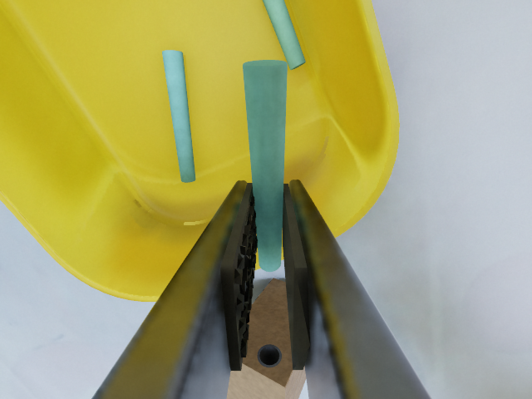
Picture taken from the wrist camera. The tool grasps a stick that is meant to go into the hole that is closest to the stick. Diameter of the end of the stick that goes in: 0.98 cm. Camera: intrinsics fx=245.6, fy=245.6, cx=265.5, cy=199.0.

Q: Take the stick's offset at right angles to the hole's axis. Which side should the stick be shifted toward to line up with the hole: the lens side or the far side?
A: the far side
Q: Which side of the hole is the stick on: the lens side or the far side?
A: the lens side
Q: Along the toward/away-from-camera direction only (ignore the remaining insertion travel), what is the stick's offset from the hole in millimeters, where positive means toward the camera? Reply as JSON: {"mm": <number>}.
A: {"mm": 8.7}
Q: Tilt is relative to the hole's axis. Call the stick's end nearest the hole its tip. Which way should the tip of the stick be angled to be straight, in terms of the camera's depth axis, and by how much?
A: Toward the camera, 15°
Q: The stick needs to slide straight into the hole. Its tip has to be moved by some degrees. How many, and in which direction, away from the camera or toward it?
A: 15 degrees, toward the camera.
